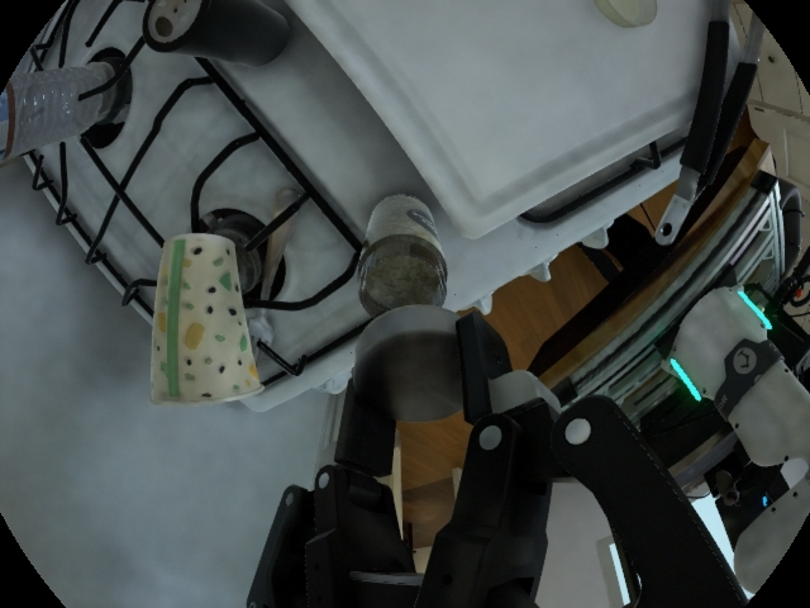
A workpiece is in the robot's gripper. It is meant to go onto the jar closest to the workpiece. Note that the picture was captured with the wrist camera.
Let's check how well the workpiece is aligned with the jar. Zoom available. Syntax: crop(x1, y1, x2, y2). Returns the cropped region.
crop(270, 190, 510, 430)
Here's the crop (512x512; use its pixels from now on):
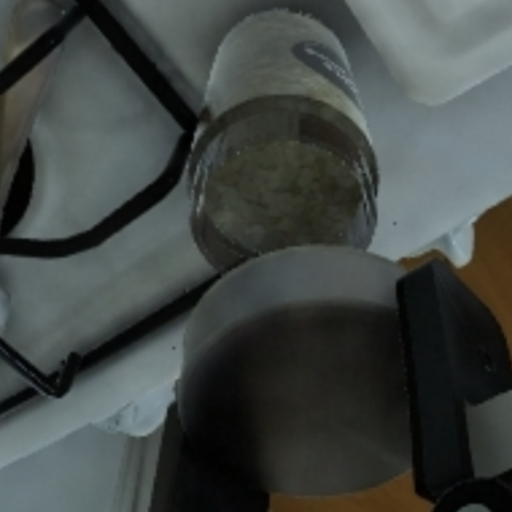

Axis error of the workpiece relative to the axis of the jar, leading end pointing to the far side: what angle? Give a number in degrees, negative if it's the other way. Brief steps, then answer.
If it were straight, the workpiece would be seen about 44° from end-on
It's seen about 42° from end-on
Its rear end leans 44 - 42 = 2° to the near side, so its leading end points to the far side
So: 2

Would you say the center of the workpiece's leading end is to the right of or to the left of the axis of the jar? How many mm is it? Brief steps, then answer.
Leading end at (317, 356), jar at (283, 220)
Gap along the axis ≈ 32.7 mm
Pushed straight on, it lands at (309, 247)
Its miss has a component of 25.4 px right
Scale that way ≈ 4.85 px/mm
Offset = 25.4 / 4.85 = 5.2 mm
So: 5.2 mm right

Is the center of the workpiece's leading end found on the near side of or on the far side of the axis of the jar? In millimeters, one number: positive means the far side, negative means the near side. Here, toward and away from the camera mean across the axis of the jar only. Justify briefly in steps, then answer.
Leading end at (317, 356), jar at (283, 220)
Gap along the axis ≈ 32.7 mm
Pushed straight on, it lands at (309, 247)
Its miss has a component of 27.8 px to the far side
Scale that way ≈ 4.07 px/mm
Offset = 27.8 / 4.07 = 6.8 mm
So: 6.8

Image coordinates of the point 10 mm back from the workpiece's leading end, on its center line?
(319, 398)

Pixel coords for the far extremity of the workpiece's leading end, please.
(318, 444)

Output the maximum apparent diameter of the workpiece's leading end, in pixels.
266

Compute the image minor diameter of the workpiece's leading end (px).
201

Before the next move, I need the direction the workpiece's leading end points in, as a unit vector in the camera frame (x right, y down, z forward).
[-0.01, -0.53, 0.85]

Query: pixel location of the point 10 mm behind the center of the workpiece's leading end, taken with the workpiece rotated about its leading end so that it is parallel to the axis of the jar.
(320, 400)

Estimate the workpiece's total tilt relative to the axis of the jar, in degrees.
2
